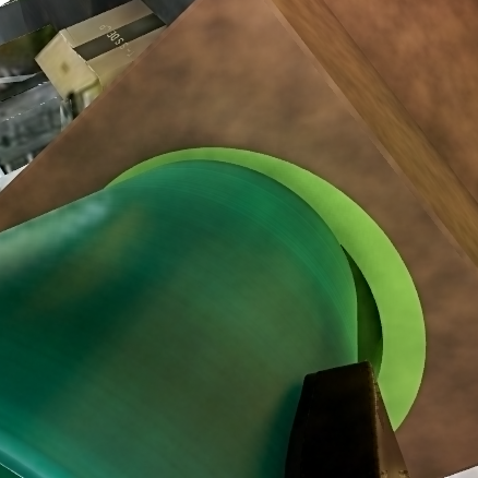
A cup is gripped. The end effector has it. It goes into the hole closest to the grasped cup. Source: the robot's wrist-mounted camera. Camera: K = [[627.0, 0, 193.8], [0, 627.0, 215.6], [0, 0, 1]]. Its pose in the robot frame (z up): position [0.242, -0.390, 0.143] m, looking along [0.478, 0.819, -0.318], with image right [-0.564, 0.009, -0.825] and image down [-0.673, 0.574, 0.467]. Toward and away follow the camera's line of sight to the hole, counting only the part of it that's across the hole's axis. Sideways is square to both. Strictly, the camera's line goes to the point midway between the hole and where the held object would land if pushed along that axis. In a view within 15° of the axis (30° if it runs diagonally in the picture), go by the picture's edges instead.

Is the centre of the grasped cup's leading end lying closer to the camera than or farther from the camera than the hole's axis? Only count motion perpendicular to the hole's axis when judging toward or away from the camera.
closer
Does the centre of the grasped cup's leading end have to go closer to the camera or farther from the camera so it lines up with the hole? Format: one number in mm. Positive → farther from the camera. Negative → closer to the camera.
+11.8
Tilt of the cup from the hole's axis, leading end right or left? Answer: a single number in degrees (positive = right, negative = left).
-0.8
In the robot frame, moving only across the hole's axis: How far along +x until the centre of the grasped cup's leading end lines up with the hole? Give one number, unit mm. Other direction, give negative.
-6.2
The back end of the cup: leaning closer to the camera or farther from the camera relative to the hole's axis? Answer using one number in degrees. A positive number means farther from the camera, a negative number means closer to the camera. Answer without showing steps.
+0.8
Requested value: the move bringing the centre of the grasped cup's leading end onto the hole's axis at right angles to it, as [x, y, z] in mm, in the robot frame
[-6.2, 11.2, 4.1]
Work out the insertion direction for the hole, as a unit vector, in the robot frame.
[0.45, 0.52, -0.73]
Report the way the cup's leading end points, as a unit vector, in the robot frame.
[0.46, 0.50, -0.73]
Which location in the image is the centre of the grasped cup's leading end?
[216, 289]
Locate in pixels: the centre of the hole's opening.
[227, 328]
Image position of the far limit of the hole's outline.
[166, 420]
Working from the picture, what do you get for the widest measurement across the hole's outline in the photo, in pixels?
304
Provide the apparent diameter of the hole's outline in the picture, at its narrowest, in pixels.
247
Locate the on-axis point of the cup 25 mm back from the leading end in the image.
[170, 357]
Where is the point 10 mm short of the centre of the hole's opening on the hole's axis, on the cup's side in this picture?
[212, 353]
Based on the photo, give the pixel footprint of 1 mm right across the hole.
4.6
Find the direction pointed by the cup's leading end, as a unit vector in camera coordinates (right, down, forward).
[0.34, -0.36, 0.87]
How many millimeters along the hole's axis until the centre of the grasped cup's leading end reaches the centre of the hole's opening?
7.0 mm
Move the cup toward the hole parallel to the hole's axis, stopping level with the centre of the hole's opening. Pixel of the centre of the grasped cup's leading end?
[227, 274]
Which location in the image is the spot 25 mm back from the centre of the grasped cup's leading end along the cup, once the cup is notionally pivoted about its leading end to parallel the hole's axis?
[169, 355]
